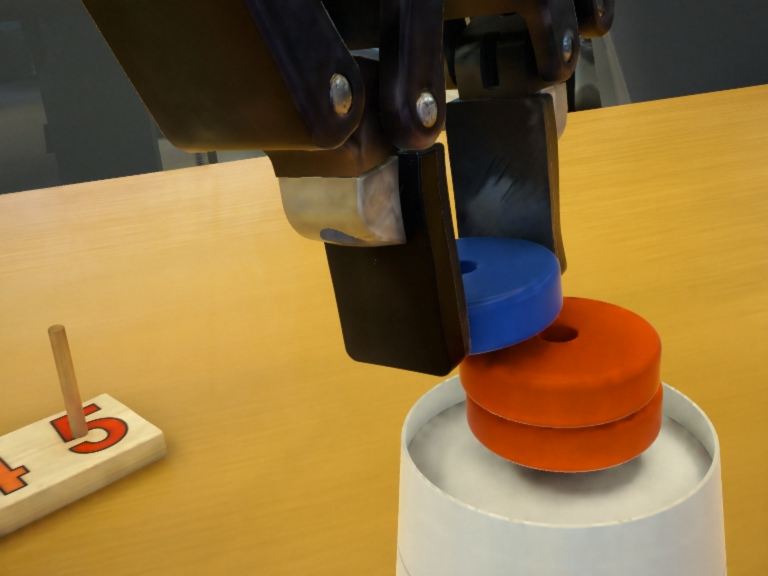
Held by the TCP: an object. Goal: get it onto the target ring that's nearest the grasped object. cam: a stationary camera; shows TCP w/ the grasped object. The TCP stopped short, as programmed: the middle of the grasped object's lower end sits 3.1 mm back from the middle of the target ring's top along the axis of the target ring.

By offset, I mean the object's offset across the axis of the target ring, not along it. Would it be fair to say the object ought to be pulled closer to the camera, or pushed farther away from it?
pulled
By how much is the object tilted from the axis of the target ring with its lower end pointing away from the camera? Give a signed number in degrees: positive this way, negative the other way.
-1
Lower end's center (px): (463, 315)
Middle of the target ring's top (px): (557, 332)
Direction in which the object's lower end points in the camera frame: [0.16, 0.92, 0.35]
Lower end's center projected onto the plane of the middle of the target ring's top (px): (464, 330)
